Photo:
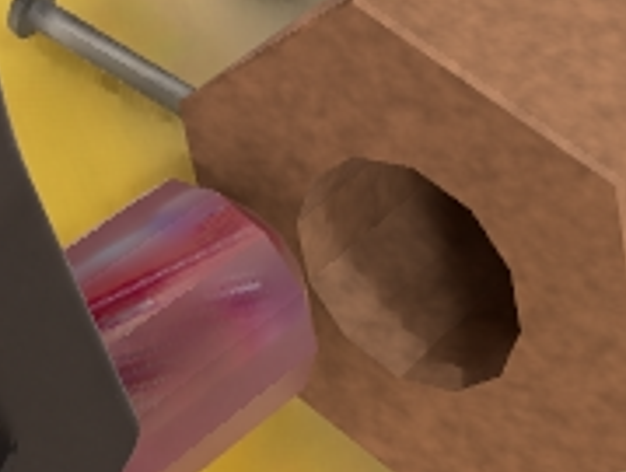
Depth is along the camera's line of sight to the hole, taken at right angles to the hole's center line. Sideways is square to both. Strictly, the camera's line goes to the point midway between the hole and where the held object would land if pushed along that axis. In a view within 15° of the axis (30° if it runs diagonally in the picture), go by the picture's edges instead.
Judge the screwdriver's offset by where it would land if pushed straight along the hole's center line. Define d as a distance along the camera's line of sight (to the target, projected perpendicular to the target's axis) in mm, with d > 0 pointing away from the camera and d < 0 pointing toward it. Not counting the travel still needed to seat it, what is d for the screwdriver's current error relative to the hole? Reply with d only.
10.6

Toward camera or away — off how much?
10.6 mm away from the camera.

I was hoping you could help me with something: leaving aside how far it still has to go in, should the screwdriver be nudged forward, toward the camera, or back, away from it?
forward

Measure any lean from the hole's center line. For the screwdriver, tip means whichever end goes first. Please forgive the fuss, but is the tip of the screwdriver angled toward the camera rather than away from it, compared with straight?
Yes

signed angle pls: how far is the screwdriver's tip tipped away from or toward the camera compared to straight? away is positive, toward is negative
-6°

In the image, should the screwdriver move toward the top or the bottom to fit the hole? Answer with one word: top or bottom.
bottom

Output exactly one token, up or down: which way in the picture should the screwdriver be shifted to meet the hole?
down
